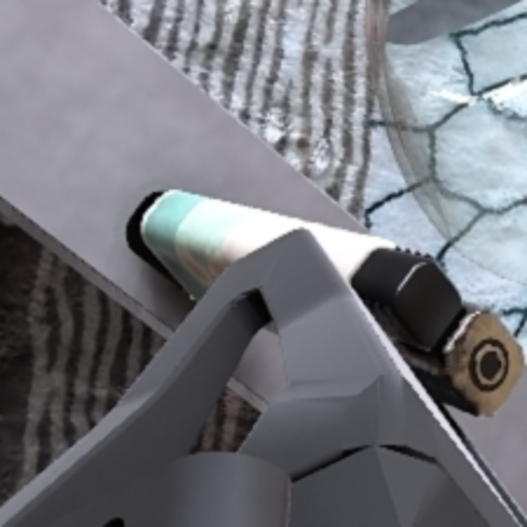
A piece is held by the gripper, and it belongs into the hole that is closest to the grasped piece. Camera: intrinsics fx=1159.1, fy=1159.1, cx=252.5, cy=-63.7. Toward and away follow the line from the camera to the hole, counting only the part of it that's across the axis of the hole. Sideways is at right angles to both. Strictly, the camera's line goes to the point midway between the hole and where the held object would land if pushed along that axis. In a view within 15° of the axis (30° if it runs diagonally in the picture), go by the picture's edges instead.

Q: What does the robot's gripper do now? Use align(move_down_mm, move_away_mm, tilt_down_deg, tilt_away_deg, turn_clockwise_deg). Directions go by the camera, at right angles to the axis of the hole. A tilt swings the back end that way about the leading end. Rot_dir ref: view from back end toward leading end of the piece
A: align(0.3, -0.4, 1, -5, -9)
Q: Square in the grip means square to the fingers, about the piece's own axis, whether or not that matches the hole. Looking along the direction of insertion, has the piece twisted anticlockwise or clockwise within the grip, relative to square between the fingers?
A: anticlockwise
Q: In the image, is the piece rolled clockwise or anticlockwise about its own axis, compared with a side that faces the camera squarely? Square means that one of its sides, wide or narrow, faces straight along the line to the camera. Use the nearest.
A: Clockwise
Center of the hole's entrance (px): (183, 247)
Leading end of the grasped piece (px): (189, 247)
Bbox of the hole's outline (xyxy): [126, 191, 239, 302]
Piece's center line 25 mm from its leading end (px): (254, 268)
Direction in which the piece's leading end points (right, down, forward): [-0.49, 0.09, 0.87]
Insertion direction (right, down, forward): [-0.41, 0.12, 0.90]
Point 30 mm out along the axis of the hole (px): (248, 269)
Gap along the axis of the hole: 1.8 mm
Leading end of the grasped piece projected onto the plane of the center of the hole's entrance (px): (186, 246)
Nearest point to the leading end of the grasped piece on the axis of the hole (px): (187, 248)
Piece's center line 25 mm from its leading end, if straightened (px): (243, 265)
